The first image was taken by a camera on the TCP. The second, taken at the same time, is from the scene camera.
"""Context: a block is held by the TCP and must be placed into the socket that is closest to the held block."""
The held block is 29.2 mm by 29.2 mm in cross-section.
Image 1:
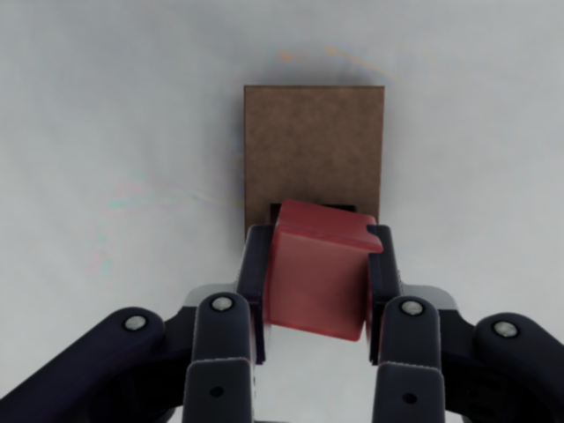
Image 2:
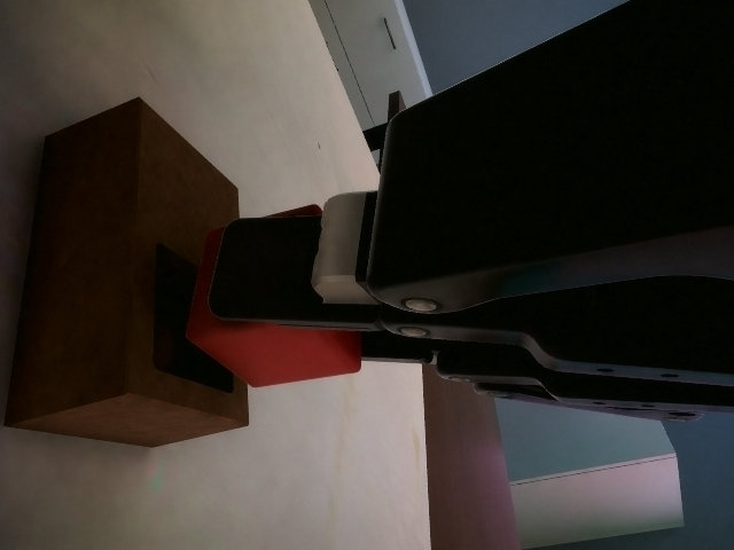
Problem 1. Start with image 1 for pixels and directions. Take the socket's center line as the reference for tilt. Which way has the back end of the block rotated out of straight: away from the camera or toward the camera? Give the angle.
Away from the camera, 5°

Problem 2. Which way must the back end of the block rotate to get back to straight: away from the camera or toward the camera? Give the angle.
Toward the camera, 5°

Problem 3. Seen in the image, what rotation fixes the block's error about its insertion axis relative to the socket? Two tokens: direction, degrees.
anticlockwise 11

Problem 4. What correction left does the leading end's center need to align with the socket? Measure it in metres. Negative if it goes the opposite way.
+0.003

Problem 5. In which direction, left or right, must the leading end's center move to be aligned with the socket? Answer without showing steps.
Left

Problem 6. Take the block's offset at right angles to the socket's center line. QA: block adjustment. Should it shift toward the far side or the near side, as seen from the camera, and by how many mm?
Far side, 2 mm

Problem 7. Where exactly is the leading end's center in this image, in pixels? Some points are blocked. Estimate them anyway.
(319, 249)

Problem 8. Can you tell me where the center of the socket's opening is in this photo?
(310, 248)

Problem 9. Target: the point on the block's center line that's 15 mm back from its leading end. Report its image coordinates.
(319, 266)

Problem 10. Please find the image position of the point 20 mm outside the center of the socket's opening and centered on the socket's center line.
(308, 266)

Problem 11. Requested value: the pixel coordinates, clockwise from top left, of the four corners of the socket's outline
(265, 203), (357, 205), (354, 292), (265, 289)

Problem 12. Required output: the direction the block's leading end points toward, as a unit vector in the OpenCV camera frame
[0.07, -0.28, 0.96]

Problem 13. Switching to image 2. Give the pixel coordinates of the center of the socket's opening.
(196, 321)

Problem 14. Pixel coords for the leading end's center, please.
(229, 311)

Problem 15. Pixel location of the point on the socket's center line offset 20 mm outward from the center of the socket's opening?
(271, 299)

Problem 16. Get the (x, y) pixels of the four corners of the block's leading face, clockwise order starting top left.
(204, 228), (265, 291), (252, 390), (180, 338)

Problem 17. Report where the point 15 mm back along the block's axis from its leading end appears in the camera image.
(284, 300)

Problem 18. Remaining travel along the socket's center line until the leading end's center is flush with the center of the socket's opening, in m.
0.007 m

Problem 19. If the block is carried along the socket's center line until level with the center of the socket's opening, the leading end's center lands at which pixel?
(204, 318)

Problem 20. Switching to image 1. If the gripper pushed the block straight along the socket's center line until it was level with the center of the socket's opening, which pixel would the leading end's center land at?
(319, 243)

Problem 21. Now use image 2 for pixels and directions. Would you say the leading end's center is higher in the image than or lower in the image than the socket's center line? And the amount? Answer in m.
0.000 m
